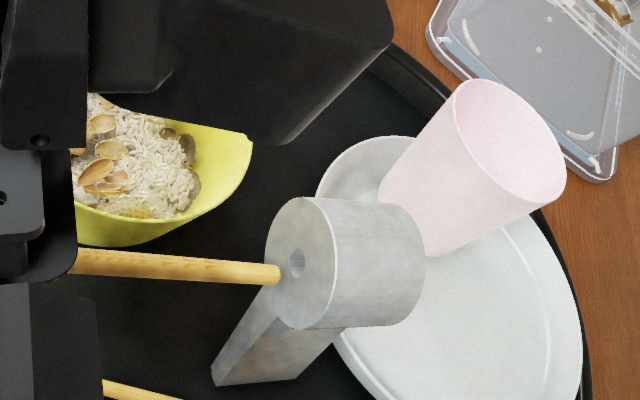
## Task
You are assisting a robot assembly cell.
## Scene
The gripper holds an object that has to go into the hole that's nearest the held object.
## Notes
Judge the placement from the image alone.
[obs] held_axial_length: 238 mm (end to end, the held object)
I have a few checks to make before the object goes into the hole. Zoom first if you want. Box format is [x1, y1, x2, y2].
[210, 220, 350, 360]
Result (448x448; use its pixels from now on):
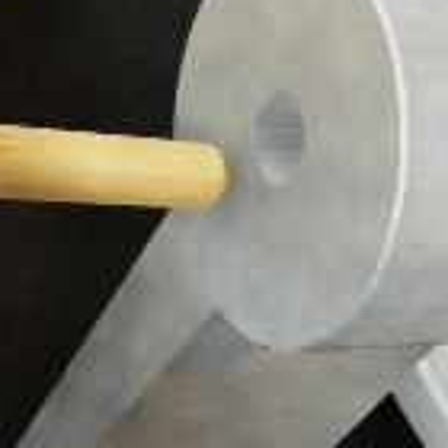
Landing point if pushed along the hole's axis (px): (290, 176)
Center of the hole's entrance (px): (279, 138)
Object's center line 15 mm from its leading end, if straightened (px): (92, 177)
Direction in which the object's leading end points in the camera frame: [0.77, 0.12, 0.62]
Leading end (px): (212, 177)
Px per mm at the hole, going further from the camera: 4.7
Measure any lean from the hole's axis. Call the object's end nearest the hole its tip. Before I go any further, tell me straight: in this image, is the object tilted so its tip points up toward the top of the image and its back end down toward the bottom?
No
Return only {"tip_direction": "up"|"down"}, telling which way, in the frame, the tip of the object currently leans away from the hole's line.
{"tip_direction": "down"}
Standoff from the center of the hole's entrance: 10.4 mm
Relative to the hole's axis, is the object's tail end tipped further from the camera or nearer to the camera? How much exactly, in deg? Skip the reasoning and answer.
Nearer, 5 deg
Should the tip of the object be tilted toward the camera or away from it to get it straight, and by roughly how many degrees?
Toward the camera, 5°
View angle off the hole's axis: 57 deg
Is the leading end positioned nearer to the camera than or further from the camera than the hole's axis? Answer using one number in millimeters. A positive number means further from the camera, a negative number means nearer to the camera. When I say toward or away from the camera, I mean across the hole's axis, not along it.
-2.5
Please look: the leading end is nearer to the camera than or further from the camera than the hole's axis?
Nearer
